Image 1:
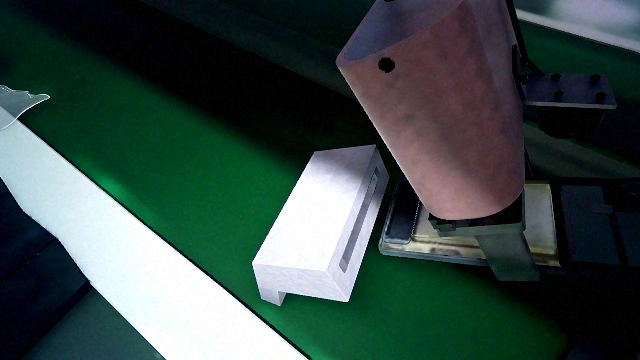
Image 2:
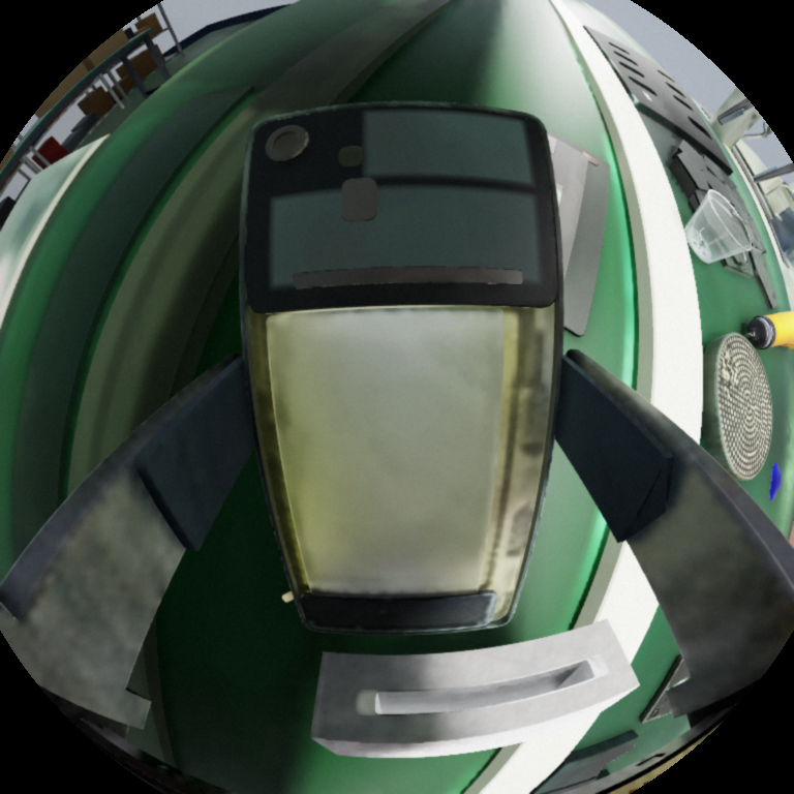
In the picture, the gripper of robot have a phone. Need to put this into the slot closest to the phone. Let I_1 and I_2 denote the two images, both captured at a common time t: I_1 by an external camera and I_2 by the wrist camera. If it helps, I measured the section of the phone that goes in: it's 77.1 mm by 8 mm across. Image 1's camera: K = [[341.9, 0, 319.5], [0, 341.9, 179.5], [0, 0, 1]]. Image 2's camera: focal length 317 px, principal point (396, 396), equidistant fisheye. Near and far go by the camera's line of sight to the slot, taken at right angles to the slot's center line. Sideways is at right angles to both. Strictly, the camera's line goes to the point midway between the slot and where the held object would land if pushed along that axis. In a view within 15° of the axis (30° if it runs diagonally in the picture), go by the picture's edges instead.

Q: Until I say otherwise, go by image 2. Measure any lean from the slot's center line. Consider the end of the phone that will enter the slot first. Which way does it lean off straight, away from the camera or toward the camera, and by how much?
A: Toward the camera, 5°
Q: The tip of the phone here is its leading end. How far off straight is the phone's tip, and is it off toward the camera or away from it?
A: 5°, toward the camera
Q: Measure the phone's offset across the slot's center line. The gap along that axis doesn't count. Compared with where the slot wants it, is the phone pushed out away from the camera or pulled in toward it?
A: Pushed out
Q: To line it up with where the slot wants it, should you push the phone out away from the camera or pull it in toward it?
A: Pull in
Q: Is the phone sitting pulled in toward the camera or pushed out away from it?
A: Pushed out away from the camera, 18.2 mm.
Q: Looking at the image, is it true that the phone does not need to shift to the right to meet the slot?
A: No
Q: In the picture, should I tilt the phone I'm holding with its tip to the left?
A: Yes
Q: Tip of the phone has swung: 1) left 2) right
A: 2
